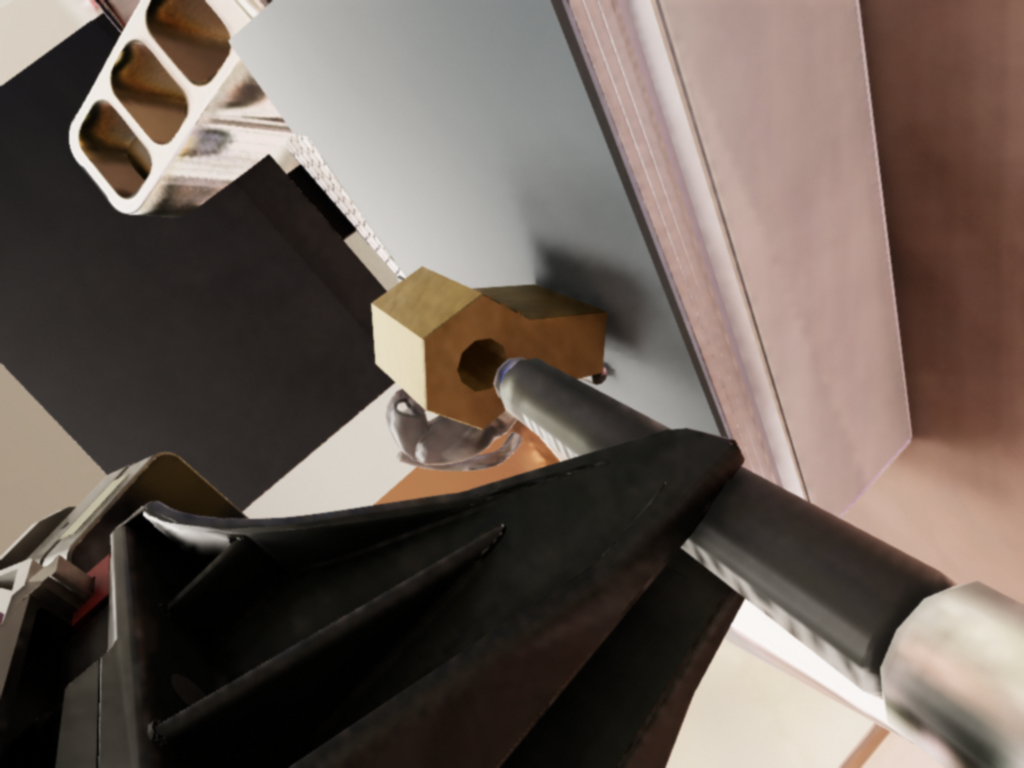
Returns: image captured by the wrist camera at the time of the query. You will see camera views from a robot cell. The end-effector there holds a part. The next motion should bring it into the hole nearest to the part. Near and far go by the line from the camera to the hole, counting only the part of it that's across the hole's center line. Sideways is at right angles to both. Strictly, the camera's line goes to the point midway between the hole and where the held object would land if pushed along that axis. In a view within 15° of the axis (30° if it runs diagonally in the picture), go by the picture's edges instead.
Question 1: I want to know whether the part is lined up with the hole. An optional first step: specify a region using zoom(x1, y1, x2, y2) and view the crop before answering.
zoom(360, 270, 650, 560)
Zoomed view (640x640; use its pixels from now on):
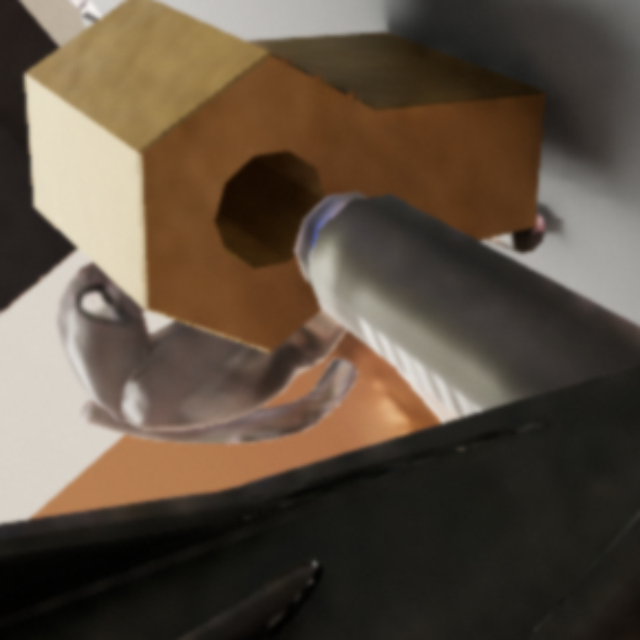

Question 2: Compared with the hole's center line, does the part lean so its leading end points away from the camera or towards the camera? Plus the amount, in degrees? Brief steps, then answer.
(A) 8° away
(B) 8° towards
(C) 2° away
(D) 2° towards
Leading end at [339, 240]
30 mm back along its center line: [463, 320]
If it were straight, that would be at [493, 338]
The difference has a component of 32.6 px towards the camera
At about 7.33 px/mm, that's 32.6 / 7.33 = 4.4 mm
Its rear end leans asin(4.4 / 30) = 8° that way, so its leading end points away from the camera
Answer: A

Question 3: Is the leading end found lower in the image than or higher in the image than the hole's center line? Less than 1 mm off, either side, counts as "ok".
higher

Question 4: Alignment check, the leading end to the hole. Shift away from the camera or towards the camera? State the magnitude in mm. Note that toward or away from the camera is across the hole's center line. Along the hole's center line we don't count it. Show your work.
Leading end at [339, 240], hole at [271, 210]
Gap along the axis ≈ 24.0 mm
Pushed straight in, it lands at [247, 181]
Its miss has a component of 36.4 px towards the camera
Scale that way ≈ 6.3 px/mm
Offset = 36.4 / 6.3 = 5.8 mm
Answer: away, 5.8 mm

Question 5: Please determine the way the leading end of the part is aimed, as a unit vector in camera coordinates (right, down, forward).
[-0.40, -0.27, 0.88]
